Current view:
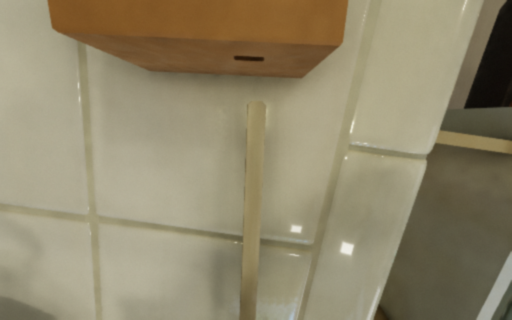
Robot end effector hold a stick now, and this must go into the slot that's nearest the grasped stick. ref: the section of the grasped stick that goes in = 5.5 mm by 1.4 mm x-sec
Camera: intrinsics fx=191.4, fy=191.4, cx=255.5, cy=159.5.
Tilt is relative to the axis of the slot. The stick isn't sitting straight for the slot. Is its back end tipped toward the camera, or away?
Toward
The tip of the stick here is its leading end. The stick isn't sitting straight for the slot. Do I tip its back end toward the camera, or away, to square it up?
Away
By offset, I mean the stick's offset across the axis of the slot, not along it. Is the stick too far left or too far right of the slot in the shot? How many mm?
Right, 2.6 mm
